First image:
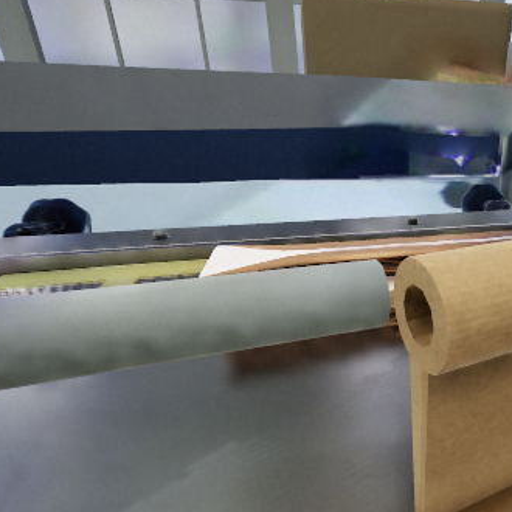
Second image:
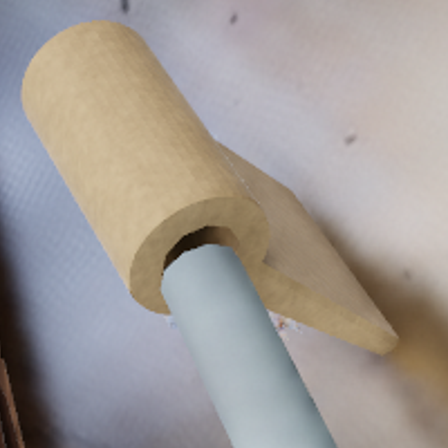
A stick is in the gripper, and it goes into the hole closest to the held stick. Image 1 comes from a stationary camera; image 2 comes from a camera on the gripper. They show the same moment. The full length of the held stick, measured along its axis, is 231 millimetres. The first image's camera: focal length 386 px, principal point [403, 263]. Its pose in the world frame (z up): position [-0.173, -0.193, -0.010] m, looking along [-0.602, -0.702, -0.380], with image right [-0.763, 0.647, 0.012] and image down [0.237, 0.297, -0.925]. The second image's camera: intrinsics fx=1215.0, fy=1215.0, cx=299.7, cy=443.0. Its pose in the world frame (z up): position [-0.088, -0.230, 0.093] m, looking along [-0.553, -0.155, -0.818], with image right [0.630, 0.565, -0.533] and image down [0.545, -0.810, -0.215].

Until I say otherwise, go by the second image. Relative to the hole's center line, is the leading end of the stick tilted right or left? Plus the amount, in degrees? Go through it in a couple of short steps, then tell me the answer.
Leading end at [200, 275]
20 mm back along its center line: [250, 375]
If it were straight, that would be at [260, 368]
The difference has a component of 12.1 px left
At about 7.03 px/mm, that's 12.1 / 7.03 = 1.7 mm
Its tail end leans asin(1.7 / 20) = 5° that way, so its leading end points right
So: 5° right
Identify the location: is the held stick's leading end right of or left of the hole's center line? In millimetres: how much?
1.4 mm left
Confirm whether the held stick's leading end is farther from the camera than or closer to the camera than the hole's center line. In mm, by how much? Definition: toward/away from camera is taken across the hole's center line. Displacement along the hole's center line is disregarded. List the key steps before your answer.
The second image: leading end at [200, 275], hole at [201, 258]
The first image: leading end at [379, 293], hole at [417, 315]
Let g be the gap along the axis, d the offset away from the second image's camera, and s the offset to the right in the second image
s ≈ -1.4 mm
In the second image it looks 2.1 mm out along the axis: 0.77 g + 0.64 d = 2.1
In the first image it looks -5.8 mm across the axis (down is positive): 0.61 d + 0.79 s = -5.8
Solving: g = 9.1 mm, d = -7.7 mm
So: 7.7 mm closer
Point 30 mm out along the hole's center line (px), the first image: [268, 350]
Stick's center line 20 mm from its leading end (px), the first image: [269, 307]
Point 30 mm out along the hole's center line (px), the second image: [287, 392]
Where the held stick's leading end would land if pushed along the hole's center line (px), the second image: [176, 236]
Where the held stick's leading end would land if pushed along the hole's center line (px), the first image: [421, 284]
